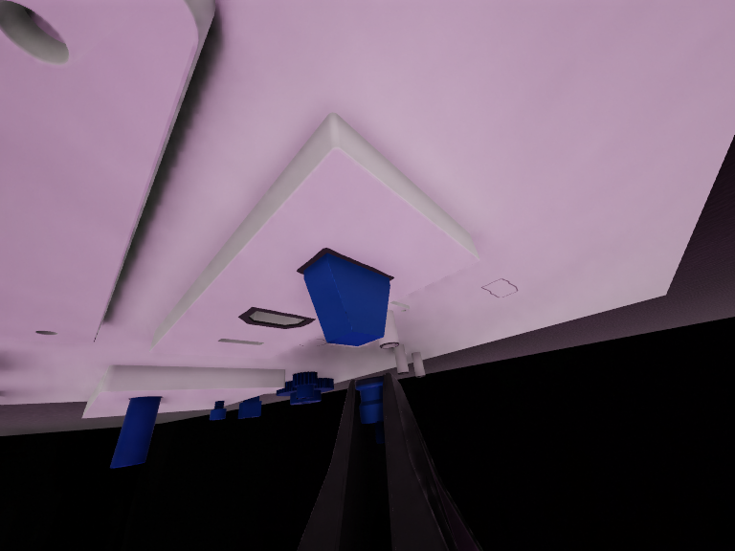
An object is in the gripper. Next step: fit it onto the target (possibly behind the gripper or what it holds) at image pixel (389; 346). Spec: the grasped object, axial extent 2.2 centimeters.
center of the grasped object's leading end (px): x=371, y=378
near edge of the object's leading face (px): x=370, y=377
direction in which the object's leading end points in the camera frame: [-0.15, -0.89, 0.43]
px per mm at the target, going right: 2.4
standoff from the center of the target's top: 11.5 mm
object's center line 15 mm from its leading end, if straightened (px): x=377, y=421
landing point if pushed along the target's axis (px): x=368, y=348
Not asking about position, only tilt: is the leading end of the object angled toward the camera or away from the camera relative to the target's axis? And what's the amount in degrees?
4 degrees toward
